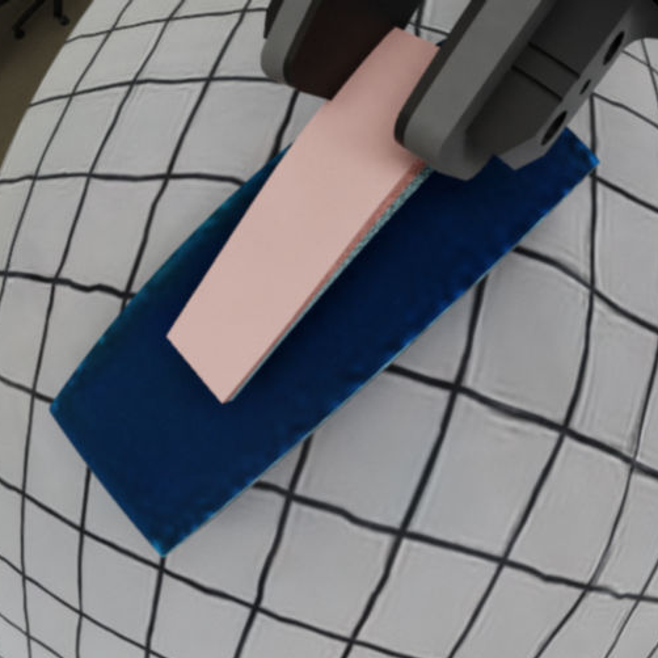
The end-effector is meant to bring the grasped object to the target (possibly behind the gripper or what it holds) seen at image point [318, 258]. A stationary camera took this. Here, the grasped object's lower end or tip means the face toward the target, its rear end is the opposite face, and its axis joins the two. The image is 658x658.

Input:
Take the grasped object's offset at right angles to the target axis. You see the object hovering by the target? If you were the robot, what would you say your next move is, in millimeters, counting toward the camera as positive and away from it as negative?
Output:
+2.0 mm

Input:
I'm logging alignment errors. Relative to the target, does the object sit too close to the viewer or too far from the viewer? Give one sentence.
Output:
It sits too far from the viewer.

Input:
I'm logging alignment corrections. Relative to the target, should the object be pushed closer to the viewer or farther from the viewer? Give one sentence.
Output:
It should be pushed closer to the viewer.

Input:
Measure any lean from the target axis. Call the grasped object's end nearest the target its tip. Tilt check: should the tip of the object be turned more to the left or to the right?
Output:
left

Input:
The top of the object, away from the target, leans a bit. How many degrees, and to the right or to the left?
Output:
15° to the left

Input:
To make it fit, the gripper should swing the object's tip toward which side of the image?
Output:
Left

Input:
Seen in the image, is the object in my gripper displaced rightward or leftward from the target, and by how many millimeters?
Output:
Rightward, 3.2 mm

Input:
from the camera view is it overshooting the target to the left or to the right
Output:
to the right

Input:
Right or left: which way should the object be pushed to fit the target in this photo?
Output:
It should be pushed to the left.

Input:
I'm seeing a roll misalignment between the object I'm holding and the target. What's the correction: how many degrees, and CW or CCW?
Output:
3° CW
